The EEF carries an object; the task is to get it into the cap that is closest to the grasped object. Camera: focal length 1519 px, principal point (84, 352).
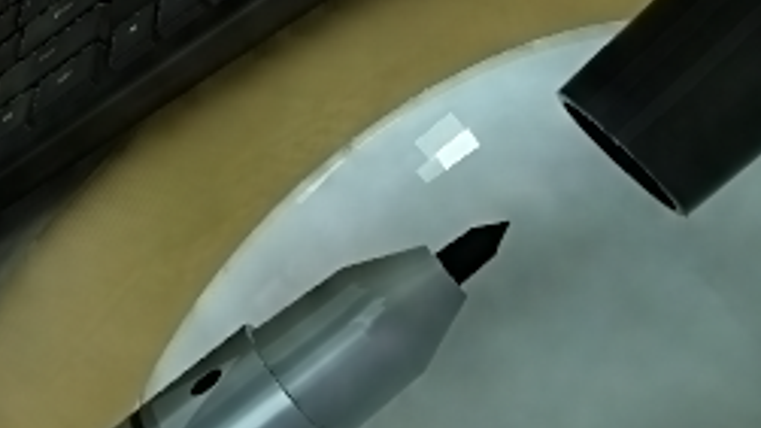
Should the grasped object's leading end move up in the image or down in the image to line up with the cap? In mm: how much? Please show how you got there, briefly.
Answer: Leading end at (510, 220), cap at (620, 155)
Gap along the axis ≈ 10.6 mm
Pushed straight in, it lands at (603, 132)
Its miss has a component of 27.7 px up in the image
Scale that way ≈ 11.54 px/mm
Offset = 27.7 / 11.54 = 2.4 mm
Final answer: down, 2.4 mm

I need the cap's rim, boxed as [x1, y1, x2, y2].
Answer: [564, 100, 677, 210]

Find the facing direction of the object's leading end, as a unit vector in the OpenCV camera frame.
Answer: [0.75, -0.62, -0.23]

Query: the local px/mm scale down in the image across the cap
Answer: 11.4
